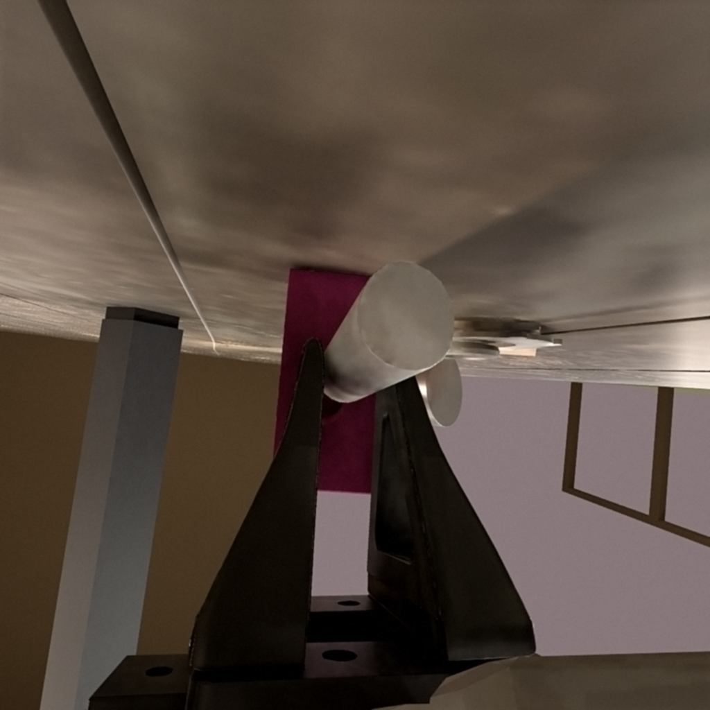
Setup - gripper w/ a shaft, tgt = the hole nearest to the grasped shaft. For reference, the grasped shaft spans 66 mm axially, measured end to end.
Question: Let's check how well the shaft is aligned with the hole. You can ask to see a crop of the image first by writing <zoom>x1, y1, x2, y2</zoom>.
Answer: <zoom>250, 300, 430, 480</zoom>
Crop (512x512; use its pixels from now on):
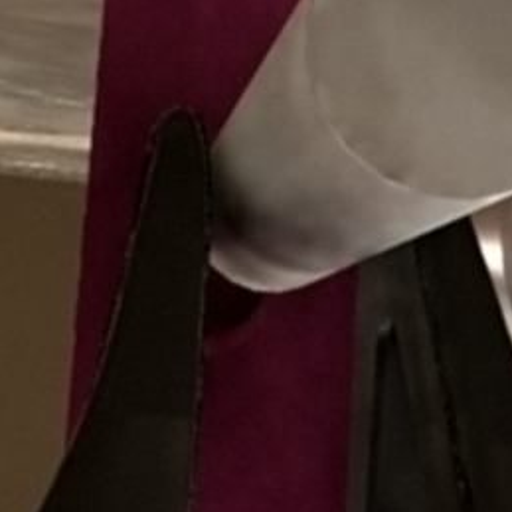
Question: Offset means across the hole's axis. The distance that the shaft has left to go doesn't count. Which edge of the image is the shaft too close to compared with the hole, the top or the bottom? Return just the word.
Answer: top
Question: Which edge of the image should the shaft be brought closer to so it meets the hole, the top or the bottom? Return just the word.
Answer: bottom
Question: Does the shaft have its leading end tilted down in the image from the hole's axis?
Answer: Yes
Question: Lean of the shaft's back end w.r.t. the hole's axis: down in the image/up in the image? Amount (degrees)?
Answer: 8.8 degrees up
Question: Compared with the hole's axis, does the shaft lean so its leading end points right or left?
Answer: Left
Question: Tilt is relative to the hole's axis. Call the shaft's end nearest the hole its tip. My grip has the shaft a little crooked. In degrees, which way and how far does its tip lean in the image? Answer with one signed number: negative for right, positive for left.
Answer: 10.1°
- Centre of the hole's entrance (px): (197, 276)
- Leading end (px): (267, 208)
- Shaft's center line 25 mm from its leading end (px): (319, 167)
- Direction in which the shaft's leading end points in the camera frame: [-0.23, 0.20, 0.95]
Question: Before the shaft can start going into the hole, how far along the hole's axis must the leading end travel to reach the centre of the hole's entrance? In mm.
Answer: Hard to tell when looking along the axis: about 4 to 21 mm. A look from the side would help.
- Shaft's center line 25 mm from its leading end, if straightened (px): (274, 206)
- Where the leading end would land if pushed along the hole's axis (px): (264, 209)
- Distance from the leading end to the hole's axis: 12.4 mm
